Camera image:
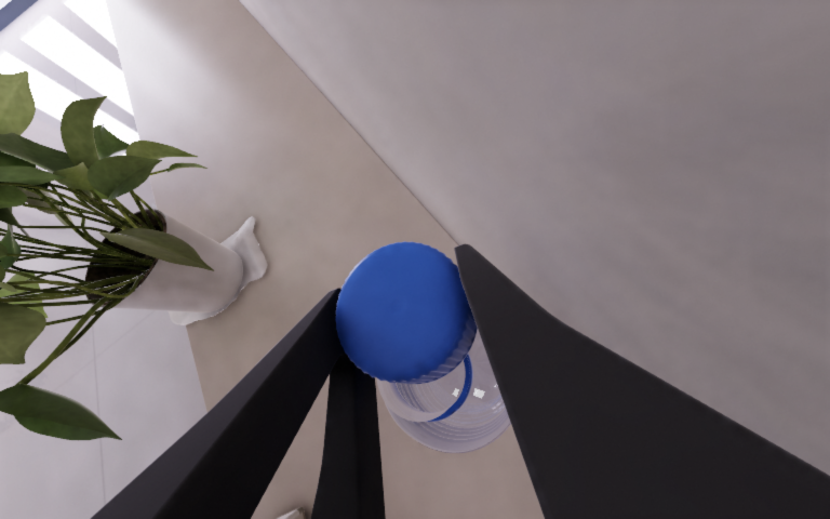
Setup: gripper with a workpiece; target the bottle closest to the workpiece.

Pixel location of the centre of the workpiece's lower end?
[415, 316]
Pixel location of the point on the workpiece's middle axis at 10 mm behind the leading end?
[401, 307]
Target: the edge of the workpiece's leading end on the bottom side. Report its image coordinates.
[414, 383]
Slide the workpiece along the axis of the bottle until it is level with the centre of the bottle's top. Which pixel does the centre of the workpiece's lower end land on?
[433, 325]
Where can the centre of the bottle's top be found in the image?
[417, 371]
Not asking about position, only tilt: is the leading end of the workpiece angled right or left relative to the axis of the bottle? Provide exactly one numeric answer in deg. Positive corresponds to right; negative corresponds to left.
1.4
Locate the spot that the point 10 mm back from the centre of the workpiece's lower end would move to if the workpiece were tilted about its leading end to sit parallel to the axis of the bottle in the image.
[402, 309]
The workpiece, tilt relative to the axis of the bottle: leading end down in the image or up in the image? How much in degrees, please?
2.7° down
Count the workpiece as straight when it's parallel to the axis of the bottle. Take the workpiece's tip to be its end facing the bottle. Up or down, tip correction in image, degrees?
Up 2.7°
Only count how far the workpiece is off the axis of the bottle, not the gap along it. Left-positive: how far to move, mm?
5 mm
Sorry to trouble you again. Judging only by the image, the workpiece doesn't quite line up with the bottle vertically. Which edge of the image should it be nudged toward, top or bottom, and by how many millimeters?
Bottom, 13 mm
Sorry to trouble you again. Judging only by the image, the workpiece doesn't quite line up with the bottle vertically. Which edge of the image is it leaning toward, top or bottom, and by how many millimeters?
Top, 13 mm
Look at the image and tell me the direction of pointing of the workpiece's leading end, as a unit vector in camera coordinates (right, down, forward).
[0.30, 0.37, 0.88]
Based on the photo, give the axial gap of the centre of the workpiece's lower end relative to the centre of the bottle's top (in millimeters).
20
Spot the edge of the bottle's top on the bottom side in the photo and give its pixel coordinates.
[417, 422]
